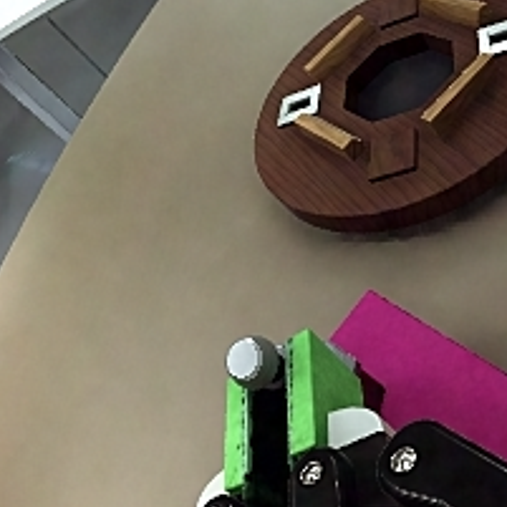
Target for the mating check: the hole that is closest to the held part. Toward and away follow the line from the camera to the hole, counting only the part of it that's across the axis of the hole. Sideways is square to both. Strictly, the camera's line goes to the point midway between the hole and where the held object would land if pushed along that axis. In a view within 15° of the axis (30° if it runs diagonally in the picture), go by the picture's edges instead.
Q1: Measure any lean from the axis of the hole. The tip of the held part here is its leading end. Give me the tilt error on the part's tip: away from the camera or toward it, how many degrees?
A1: Away from the camera, 12°
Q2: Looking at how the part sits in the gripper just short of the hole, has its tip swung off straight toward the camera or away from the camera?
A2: Its tip has swung 12° away from the camera.
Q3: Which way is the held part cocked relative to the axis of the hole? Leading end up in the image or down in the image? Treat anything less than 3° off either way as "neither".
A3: Up
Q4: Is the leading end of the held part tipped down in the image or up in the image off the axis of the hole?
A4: Up
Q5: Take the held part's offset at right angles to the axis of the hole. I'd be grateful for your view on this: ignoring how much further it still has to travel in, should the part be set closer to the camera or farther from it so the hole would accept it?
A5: farther
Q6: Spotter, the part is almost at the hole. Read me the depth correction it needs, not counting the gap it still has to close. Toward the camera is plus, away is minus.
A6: -1.9 mm
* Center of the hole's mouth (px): (351, 404)
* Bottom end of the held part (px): (329, 382)
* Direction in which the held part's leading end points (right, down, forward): [0.46, 0.27, 0.85]
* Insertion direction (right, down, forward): [0.49, 0.51, 0.71]
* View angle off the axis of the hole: 36°
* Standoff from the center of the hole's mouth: 16.4 mm
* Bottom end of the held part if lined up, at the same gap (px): (322, 383)
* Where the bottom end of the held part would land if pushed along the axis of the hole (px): (358, 404)
